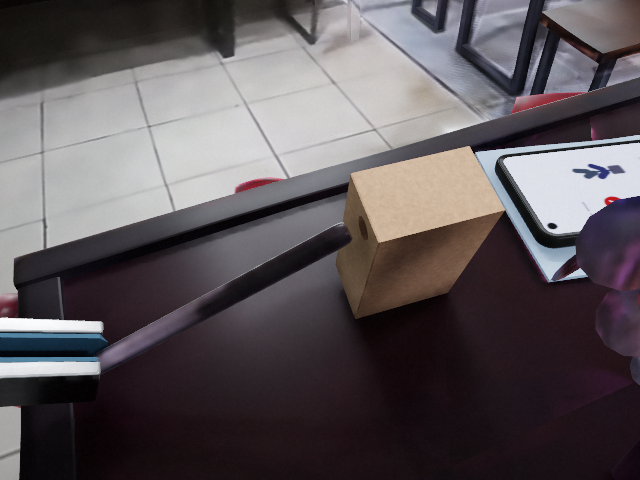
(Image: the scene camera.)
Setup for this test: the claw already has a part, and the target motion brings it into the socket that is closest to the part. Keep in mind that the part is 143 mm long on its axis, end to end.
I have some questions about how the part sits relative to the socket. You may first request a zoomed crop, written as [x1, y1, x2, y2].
[270, 180, 380, 290]
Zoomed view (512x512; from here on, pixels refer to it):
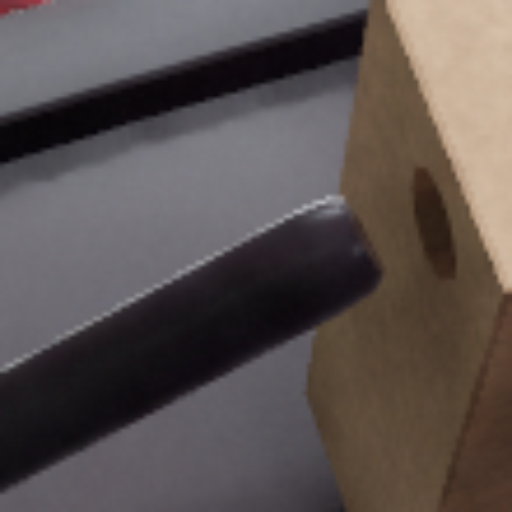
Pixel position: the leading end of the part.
(364, 238)
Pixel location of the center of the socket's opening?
(433, 226)
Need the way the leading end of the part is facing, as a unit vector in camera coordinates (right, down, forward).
[0.87, -0.46, -0.16]
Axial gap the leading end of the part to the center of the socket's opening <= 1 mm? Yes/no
No
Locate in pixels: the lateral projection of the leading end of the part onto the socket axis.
(364, 244)
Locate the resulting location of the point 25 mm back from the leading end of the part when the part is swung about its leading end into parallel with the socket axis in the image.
(58, 314)
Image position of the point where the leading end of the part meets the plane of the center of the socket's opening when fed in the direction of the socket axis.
(433, 220)
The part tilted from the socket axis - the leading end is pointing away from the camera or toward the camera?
Toward
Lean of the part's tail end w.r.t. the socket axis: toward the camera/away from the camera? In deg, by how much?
Away, 20.0 deg
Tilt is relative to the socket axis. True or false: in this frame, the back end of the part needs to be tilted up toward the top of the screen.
True
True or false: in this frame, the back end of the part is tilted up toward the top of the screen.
False
